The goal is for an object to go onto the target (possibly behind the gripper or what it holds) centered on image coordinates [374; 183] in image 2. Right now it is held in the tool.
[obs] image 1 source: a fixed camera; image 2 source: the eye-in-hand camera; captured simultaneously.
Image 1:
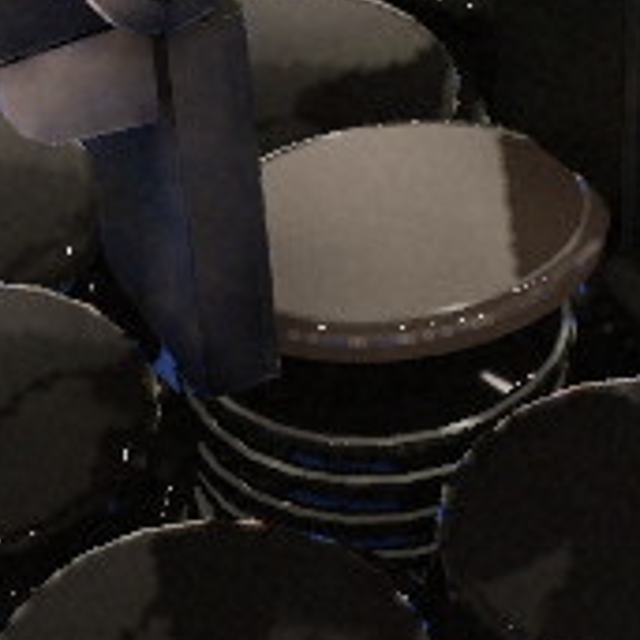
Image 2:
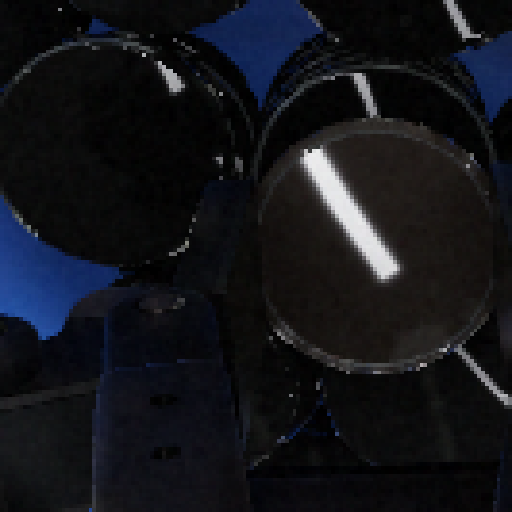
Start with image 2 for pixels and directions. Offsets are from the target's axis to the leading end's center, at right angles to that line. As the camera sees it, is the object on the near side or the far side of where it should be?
the far side
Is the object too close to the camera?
No.
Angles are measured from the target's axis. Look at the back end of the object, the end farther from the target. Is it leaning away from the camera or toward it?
Toward it
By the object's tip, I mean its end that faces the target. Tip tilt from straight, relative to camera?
10° away from the camera.
